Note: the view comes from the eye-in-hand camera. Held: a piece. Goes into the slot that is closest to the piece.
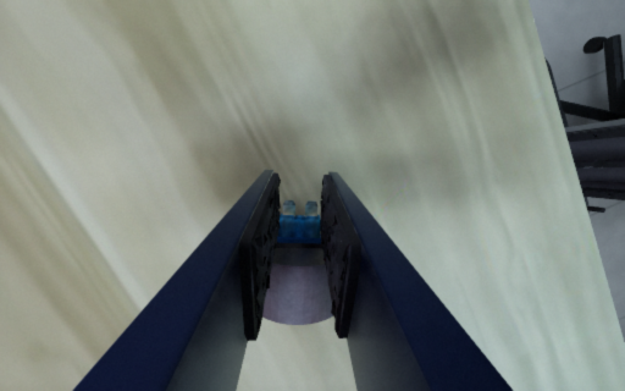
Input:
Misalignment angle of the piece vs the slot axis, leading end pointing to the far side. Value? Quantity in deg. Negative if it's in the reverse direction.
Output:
14
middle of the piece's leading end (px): (299, 239)
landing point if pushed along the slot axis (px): (299, 243)
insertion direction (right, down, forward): [-0.04, 0.99, 0.12]
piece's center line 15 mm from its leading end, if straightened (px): (300, 206)
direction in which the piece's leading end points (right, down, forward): [-0.05, 0.93, 0.36]
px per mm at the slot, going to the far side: 0.8
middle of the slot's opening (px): (299, 243)
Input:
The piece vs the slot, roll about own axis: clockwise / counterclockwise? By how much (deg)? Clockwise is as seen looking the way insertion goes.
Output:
clockwise, 2°
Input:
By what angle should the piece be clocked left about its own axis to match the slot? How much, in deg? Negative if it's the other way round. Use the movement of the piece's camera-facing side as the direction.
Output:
-2
